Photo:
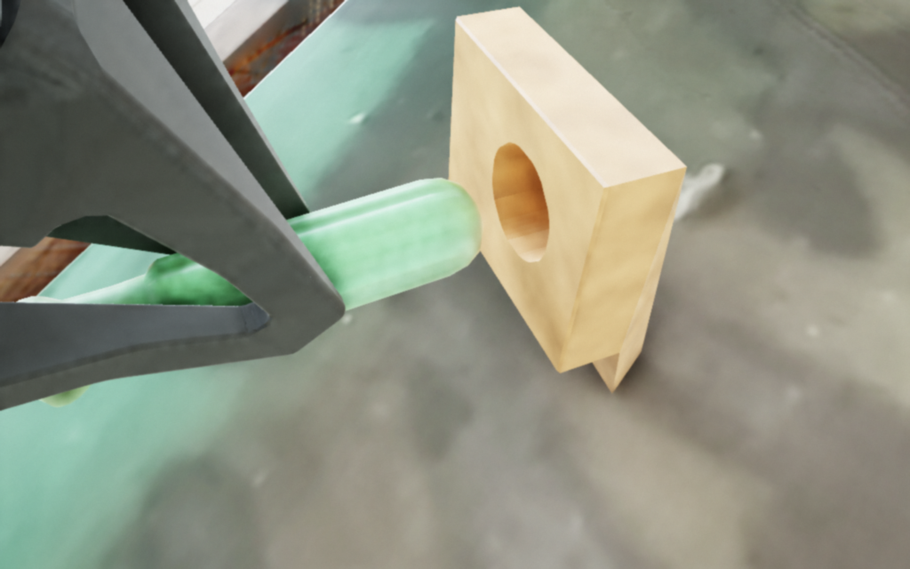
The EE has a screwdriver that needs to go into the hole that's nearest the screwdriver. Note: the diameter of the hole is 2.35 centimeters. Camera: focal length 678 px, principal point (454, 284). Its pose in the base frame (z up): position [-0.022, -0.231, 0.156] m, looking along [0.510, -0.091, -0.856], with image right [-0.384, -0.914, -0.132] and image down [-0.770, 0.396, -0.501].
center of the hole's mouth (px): (518, 203)
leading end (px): (477, 214)
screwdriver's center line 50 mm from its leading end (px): (223, 295)
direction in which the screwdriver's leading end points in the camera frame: [0.93, -0.31, 0.21]
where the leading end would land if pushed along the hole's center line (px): (512, 205)
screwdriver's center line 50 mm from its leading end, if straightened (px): (217, 280)

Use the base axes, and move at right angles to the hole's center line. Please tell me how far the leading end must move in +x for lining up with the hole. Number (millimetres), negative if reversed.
-2.0

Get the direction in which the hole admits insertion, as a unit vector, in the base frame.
[0.00, -0.97, -0.24]

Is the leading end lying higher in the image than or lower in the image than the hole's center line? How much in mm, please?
lower, 0.1 mm

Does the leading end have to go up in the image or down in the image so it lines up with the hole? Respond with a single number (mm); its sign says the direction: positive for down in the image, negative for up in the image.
-0.1

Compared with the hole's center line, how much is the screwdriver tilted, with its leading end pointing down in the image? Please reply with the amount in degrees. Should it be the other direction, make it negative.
-3

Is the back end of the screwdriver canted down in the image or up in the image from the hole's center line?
down

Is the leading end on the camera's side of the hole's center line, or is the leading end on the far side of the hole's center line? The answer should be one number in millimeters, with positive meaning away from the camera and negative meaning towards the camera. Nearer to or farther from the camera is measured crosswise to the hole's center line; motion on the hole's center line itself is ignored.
3.4

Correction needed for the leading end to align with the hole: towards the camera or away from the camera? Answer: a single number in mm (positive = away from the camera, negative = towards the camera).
-3.4

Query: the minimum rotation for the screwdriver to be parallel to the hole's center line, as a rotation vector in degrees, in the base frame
[6, 0, 1]

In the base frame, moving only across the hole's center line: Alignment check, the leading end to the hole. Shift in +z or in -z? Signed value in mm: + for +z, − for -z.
2.6

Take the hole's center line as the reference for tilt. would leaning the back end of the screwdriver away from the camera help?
no

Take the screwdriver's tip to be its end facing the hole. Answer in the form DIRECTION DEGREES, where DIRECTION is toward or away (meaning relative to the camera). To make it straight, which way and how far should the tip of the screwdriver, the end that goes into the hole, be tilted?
away 5
